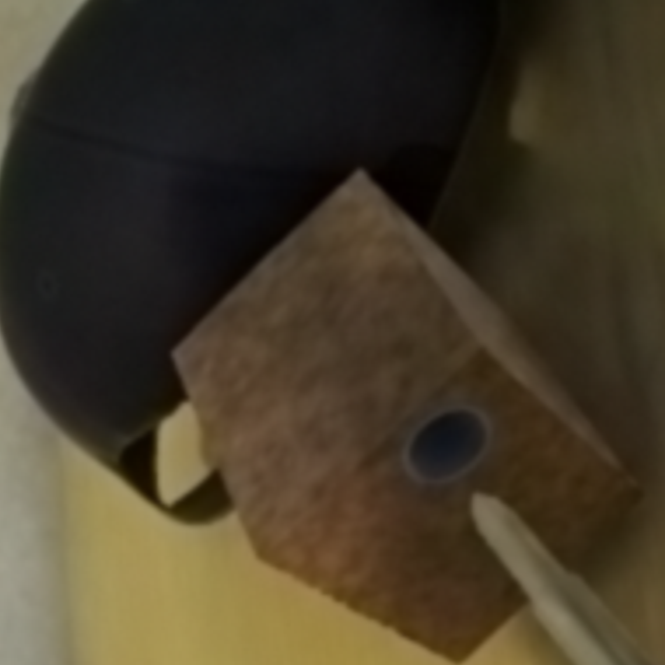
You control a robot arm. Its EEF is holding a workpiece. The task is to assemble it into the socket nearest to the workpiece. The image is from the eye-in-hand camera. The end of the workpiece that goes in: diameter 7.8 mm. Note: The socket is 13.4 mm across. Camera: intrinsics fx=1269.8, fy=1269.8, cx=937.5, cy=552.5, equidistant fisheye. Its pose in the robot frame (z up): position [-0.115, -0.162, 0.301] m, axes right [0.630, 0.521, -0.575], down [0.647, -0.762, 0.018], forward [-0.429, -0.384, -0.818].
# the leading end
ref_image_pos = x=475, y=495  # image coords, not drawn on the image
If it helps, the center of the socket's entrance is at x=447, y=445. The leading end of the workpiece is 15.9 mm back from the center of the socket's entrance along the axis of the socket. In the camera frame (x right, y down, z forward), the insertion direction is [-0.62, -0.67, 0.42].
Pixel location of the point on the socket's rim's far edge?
x=463, y=469
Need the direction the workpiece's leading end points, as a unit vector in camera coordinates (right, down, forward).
[-0.68, -0.63, 0.37]
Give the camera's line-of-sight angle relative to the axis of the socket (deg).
48 degrees
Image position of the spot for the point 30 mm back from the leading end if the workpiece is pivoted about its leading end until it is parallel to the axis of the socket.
x=573, y=643
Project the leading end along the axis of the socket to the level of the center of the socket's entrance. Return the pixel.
x=432, y=427
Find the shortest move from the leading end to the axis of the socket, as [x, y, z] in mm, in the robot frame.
[-0.1, -3.2, -4.2]
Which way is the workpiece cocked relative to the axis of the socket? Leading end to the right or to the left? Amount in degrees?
Left, 5 degrees
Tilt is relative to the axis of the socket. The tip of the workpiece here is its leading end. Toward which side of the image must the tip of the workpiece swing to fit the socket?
Right
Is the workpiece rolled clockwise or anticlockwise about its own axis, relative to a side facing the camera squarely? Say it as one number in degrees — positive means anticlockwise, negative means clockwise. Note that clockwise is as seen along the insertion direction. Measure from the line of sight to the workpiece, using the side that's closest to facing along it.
24
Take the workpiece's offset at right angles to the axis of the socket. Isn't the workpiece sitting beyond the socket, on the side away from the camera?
No
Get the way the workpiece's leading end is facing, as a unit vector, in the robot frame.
[-1.00, -0.01, 0.08]
